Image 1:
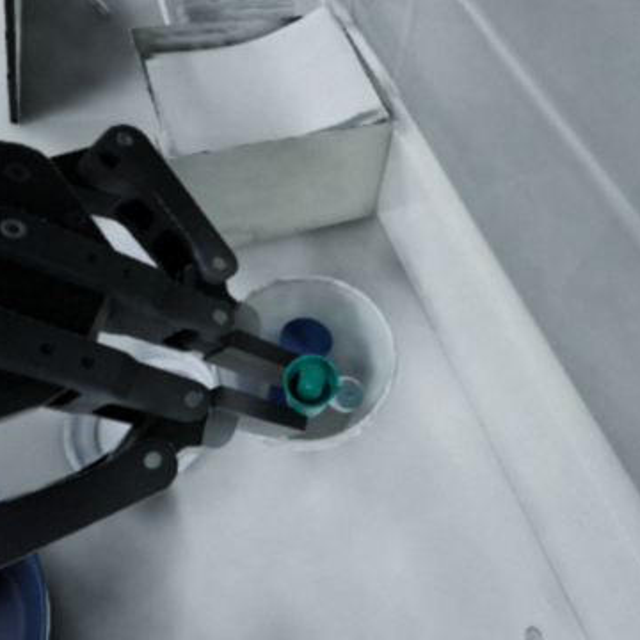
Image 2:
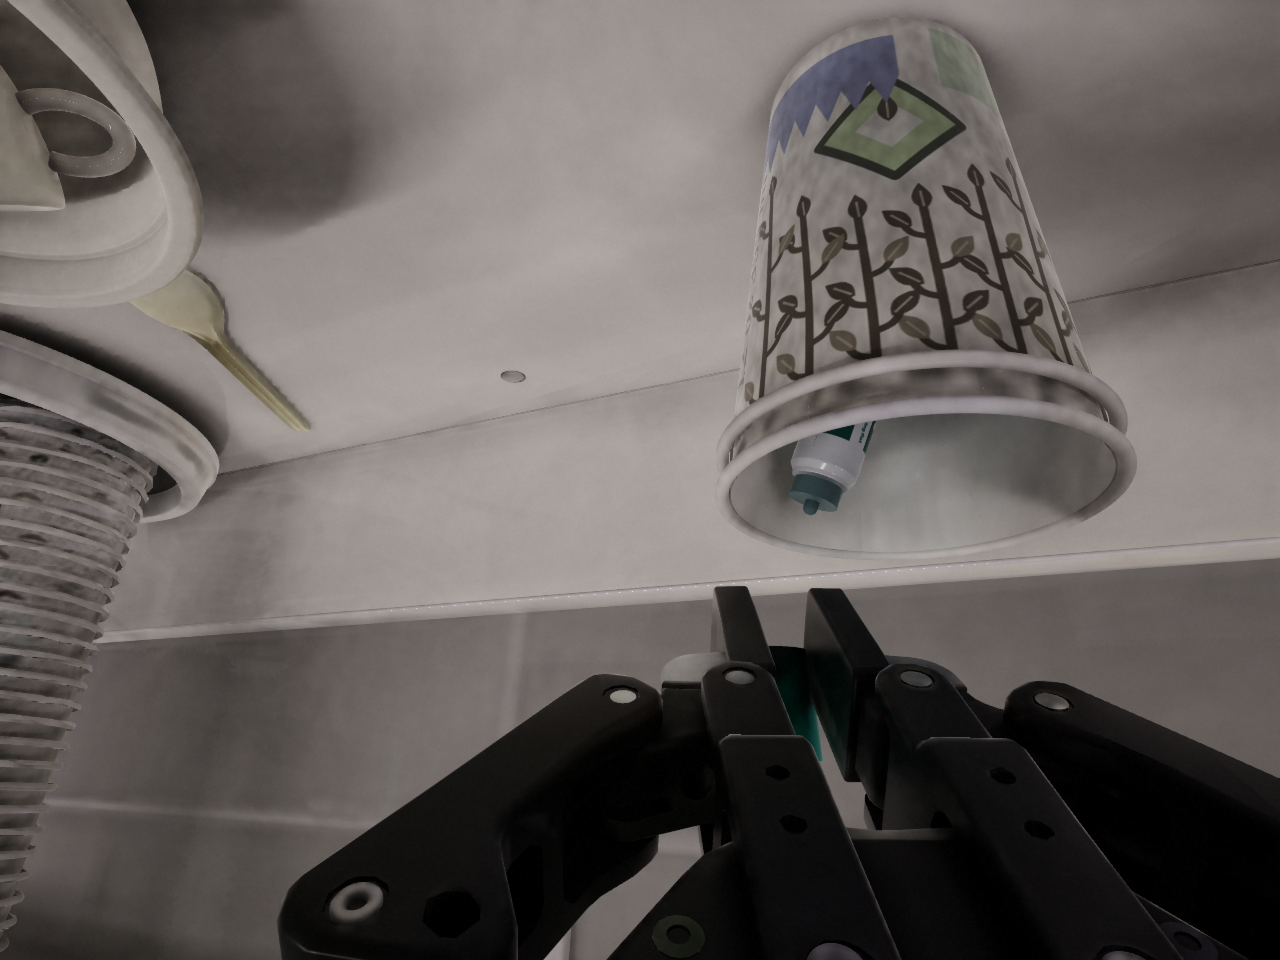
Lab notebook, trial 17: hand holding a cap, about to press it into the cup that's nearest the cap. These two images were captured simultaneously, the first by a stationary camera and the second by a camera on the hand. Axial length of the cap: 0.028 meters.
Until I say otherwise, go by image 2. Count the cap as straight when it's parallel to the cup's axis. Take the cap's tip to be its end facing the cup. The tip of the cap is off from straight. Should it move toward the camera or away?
away
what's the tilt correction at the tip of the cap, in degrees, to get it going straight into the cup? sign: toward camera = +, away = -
-5°
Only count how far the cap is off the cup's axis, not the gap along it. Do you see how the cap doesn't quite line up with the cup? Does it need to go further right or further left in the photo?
It needs to go further right.
